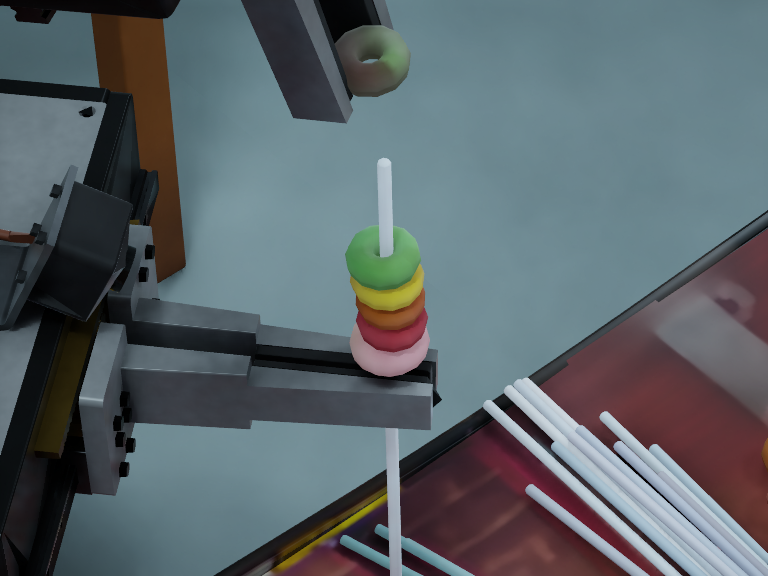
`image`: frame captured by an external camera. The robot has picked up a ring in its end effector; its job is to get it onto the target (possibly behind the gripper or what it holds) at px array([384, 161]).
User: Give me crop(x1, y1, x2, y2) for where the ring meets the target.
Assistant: crop(220, 0, 440, 220)
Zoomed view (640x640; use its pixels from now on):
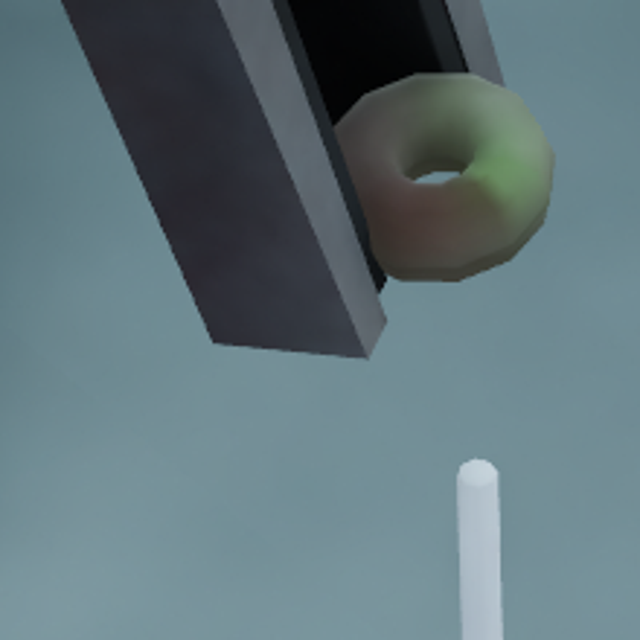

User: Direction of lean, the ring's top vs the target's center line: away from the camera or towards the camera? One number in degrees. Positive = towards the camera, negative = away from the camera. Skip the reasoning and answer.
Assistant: 4

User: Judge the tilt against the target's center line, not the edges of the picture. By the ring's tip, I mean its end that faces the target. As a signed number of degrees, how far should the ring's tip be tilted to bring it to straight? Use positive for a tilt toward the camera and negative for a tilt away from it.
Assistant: +4°

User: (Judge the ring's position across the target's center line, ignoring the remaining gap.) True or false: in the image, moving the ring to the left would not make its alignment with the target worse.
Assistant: False

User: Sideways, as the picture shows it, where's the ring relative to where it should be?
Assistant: Too far left

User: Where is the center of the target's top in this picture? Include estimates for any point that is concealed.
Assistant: [477, 470]

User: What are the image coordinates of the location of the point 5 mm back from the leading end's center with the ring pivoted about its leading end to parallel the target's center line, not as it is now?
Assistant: [441, 163]

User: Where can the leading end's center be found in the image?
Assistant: [442, 212]

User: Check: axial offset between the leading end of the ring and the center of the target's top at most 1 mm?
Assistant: No

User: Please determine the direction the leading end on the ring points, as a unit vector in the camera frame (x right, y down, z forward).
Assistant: [0.10, 0.63, 0.77]

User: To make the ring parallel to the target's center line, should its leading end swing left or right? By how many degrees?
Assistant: 5° left

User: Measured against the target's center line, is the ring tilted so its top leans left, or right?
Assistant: Left

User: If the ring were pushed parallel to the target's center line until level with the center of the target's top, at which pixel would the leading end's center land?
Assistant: [447, 478]

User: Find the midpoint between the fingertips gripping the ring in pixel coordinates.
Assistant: [357, 206]

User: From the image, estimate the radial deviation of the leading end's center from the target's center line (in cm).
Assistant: 0.26
